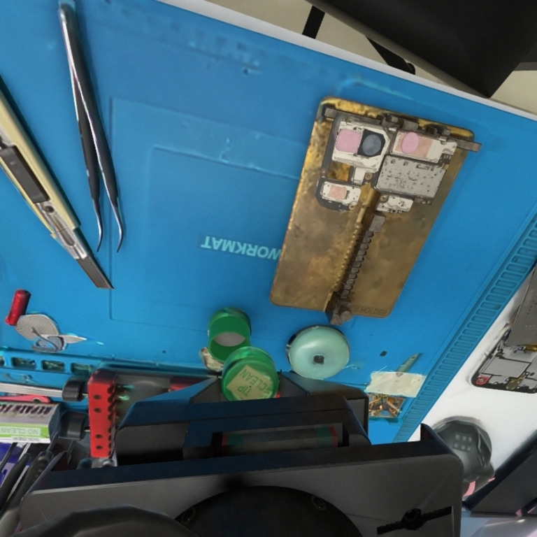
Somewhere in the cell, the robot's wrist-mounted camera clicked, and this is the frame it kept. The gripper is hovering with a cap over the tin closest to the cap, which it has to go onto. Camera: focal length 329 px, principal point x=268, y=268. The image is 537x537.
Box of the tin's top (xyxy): [207, 330, 250, 362]
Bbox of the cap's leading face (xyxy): [222, 346, 275, 396]
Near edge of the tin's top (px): x=228, y=330
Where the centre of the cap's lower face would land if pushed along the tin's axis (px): x=248, y=345
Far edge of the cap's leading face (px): x=249, y=396
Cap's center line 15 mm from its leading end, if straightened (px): x=250, y=394
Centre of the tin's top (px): x=229, y=347
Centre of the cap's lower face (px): x=249, y=371
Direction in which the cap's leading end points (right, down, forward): [-0.08, -0.13, 0.99]
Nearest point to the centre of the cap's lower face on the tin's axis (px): x=228, y=373
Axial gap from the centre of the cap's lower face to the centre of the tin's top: 20.9 mm
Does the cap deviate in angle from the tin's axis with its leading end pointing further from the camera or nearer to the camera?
Further
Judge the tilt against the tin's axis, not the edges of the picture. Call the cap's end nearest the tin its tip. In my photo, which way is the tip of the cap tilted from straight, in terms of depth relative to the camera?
Away from the camera
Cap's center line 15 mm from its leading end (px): x=250, y=384
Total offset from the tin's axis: 11.4 mm
